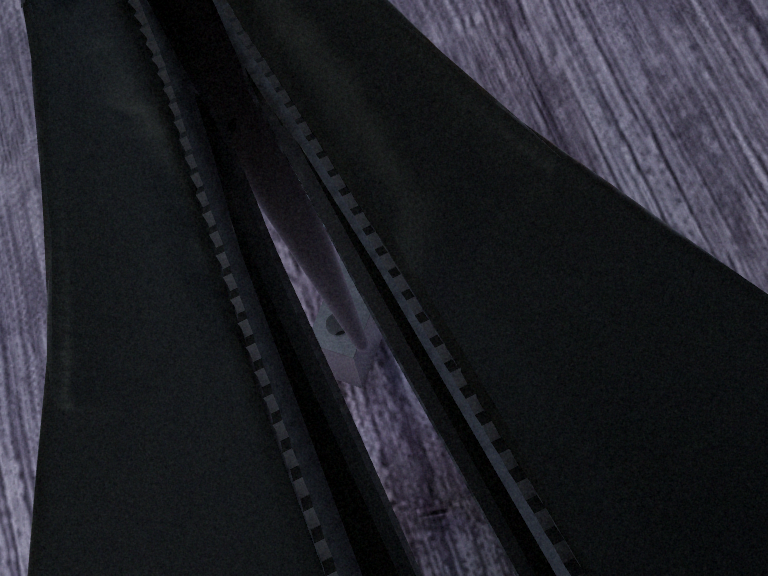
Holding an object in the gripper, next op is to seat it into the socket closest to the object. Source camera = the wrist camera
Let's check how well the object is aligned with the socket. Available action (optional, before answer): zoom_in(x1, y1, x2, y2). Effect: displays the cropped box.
zoom_in(300, 290, 430, 420)
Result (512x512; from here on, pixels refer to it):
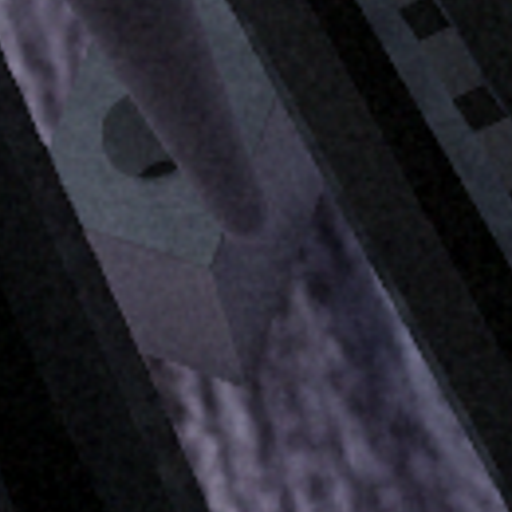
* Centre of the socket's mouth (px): (148,133)
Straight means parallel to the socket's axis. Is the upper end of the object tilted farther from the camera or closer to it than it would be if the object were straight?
closer
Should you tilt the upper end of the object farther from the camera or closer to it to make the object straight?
farther
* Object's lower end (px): (249,225)
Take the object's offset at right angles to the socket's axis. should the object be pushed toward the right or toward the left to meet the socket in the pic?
toward the left
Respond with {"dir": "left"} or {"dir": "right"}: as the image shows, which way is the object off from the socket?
{"dir": "right"}
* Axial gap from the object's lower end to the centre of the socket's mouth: 0.5 mm
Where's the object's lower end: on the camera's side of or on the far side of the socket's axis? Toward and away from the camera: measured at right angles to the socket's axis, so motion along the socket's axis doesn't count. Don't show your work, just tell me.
Camera's side
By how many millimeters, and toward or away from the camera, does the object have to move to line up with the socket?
9.2 mm away from the camera.
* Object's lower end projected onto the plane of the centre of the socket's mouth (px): (250,227)
